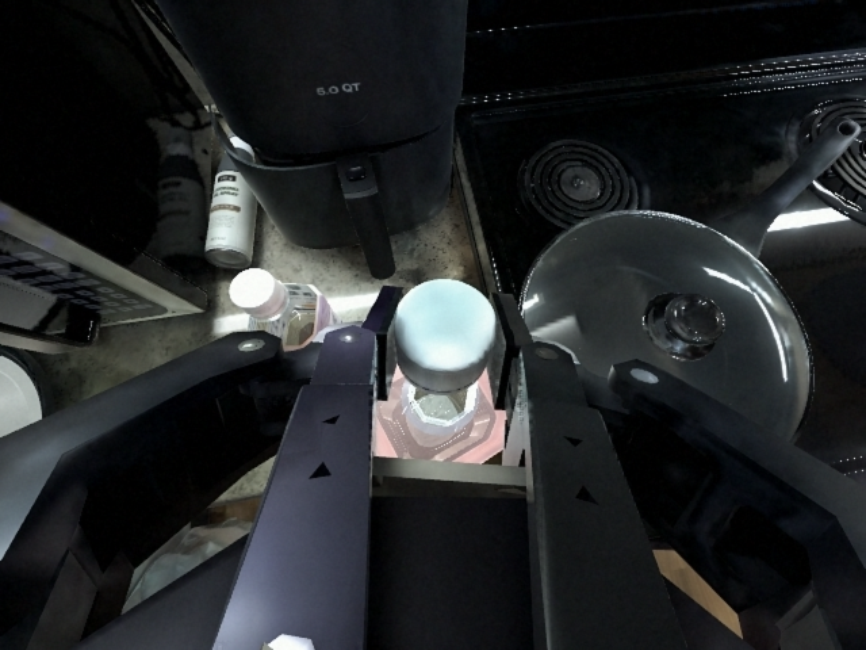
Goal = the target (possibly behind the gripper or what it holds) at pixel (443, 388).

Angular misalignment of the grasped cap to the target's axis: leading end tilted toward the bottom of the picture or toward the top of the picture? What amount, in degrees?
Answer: down, 7 deg
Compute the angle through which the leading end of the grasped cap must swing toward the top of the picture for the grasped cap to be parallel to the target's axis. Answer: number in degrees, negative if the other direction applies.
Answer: 7
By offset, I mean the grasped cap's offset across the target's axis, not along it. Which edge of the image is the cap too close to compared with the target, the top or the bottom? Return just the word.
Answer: top
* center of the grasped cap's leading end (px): (442, 351)
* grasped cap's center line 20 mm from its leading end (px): (445, 327)
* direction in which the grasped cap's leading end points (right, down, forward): [-0.02, 0.42, 0.91]
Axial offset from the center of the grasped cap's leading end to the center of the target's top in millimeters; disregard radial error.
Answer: Can't tell exactly when looking along the axis: probably 5 to 19 mm. A side view would help.
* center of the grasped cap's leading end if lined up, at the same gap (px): (445, 383)
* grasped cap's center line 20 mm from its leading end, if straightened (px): (445, 335)
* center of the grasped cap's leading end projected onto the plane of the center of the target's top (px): (440, 358)
